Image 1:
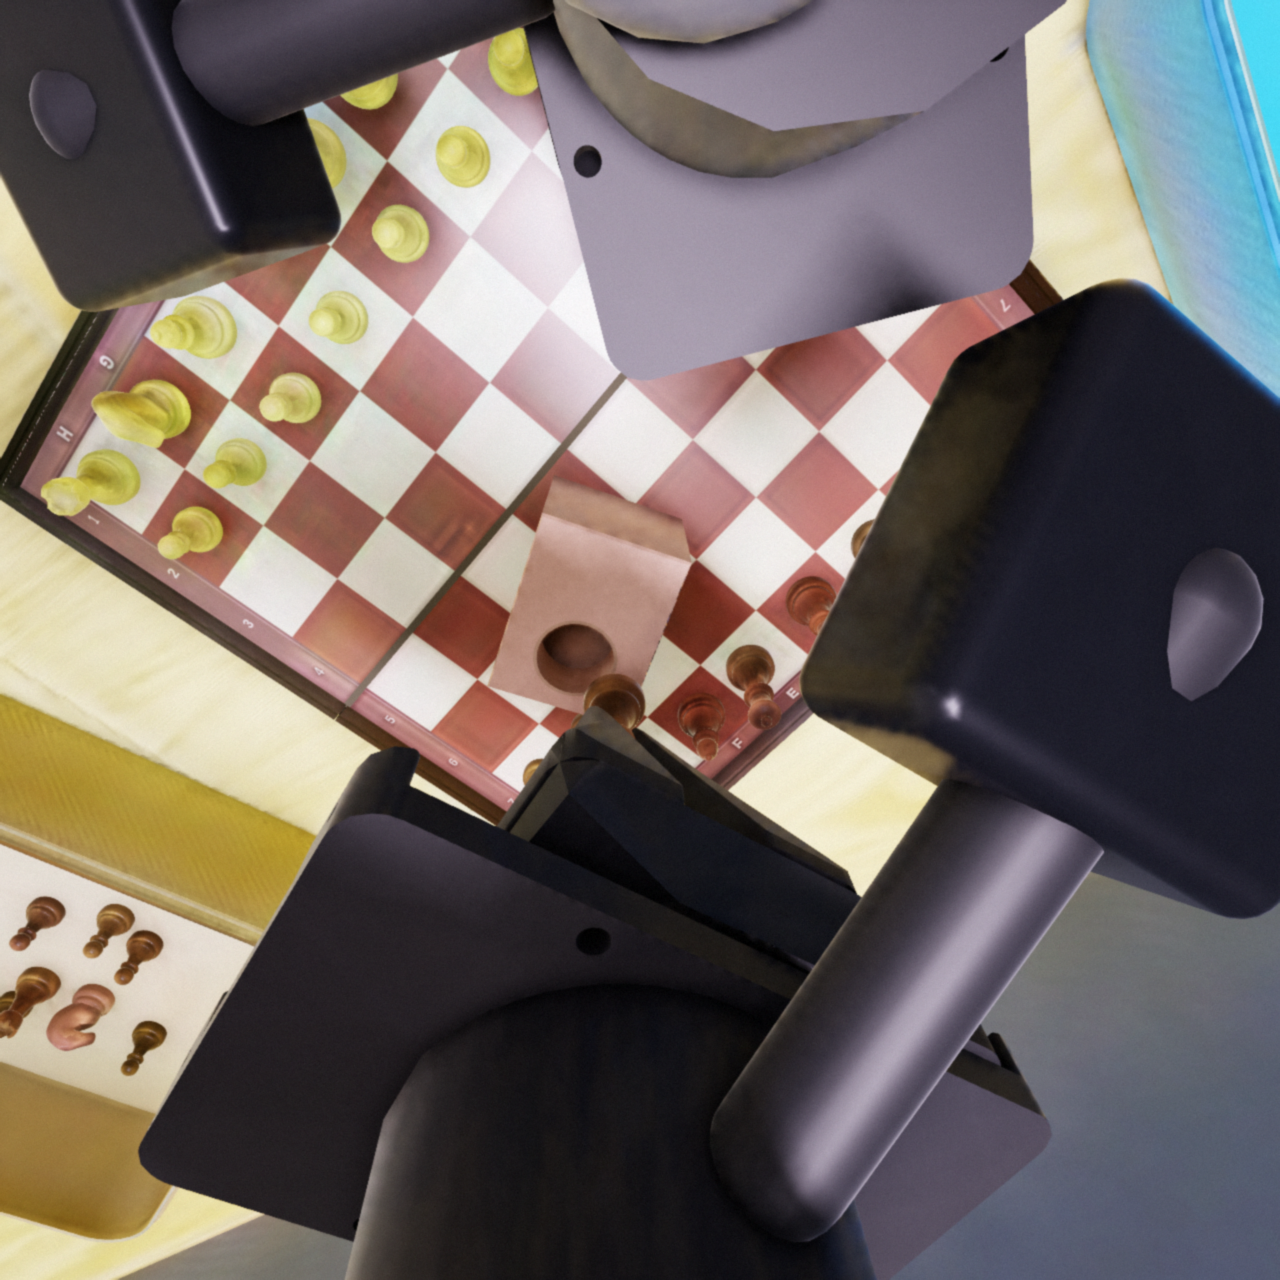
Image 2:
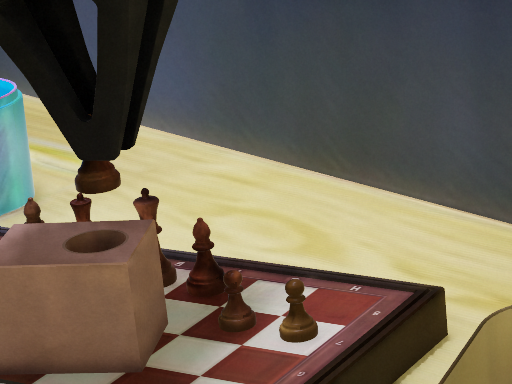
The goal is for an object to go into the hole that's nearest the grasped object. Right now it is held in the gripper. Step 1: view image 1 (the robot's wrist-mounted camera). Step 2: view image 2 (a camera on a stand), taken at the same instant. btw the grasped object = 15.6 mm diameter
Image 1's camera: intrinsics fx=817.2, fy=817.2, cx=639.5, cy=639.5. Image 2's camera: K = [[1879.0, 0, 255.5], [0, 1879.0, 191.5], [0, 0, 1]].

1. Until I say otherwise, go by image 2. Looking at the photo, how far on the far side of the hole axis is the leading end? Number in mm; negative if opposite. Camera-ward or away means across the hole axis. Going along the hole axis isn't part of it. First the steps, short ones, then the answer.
Image 2: leading end at [98, 186], hole at [95, 241]
Image 1: leading end at [614, 699], hole at [575, 659]
Let g be the gap along the axis, d the offset away from image 2's camera, and s the offset to the right in image 2
s ≈ 3.5 mm
In image 2 it looks 18.1 mm out along the axis: 0.94 g + 0.35 d = 18.1
In image 1 it looks 11.0 mm across the axis (right is positive): 0.99 d + 0.1 s = 11.0
Solving: g = 15.2 mm, d = 10.8 mm
Answer: +10.8
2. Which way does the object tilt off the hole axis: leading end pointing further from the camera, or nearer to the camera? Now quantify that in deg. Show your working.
Leading end at [98, 186]
10 mm back along its center line: [94, 158]
If it were straight, that would be at [94, 159]
The difference has a component of 0.2 px further from the camera
At about 0.9 px/mm, that's 0.2 / 0.9 = 0.2 mm
Its back end leans asin(0.2 / 10) = 1° that way, so its leading end points nearer to the camera
Answer: nearer, 1°
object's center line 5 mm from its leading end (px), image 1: [614, 709]
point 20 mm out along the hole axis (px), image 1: [570, 695]
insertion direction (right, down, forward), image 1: [-0.02, -0.42, 0.91]
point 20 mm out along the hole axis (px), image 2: [87, 185]
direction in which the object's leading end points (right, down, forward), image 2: [0.11, 0.94, 0.31]
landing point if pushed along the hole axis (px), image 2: [104, 229]
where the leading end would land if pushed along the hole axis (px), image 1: [614, 672]
